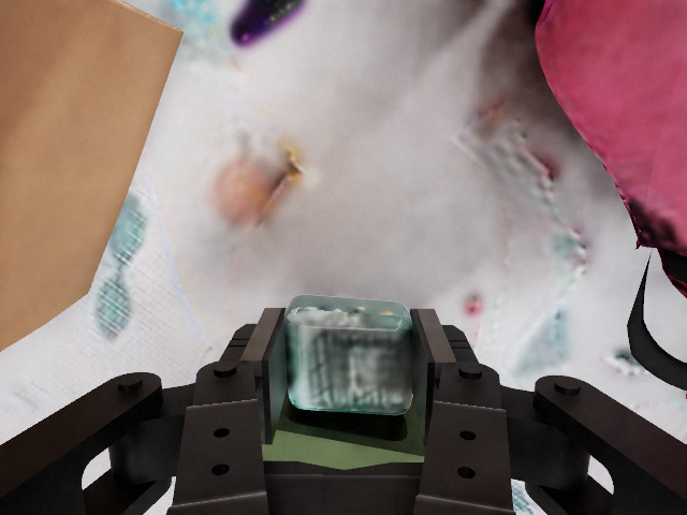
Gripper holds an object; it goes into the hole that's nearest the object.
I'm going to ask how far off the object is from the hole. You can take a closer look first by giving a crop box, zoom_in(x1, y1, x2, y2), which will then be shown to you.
zoom_in(230, 245, 500, 515)
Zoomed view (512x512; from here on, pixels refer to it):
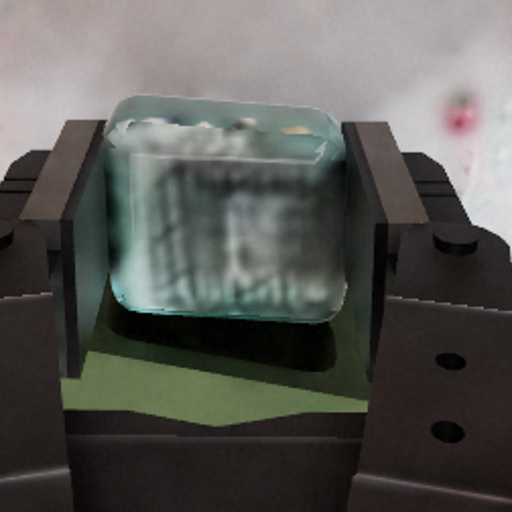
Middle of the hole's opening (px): [221, 323]
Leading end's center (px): [226, 300]
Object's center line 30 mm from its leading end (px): [238, 121]
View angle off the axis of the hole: 58.5°
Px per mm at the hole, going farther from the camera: 3.3
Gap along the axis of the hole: 6.8 mm
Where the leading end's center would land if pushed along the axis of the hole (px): [218, 338]
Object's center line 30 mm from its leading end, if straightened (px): [262, 124]

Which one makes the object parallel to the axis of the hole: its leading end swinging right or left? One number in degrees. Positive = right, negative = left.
-6.8

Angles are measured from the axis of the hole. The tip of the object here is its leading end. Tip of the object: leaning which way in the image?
Right

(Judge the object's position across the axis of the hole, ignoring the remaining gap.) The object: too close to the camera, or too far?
Too close

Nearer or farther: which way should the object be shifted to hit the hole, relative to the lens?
Farther

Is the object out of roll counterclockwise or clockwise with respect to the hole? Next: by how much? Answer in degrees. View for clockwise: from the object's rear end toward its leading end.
Counterclockwise, 0.9°

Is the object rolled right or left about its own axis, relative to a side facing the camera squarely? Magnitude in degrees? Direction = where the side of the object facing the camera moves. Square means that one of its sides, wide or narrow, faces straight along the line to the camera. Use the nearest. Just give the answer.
Right, 1.0°

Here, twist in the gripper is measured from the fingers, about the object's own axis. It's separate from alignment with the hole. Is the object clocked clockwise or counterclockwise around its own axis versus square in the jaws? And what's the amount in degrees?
Clockwise, 0.3°
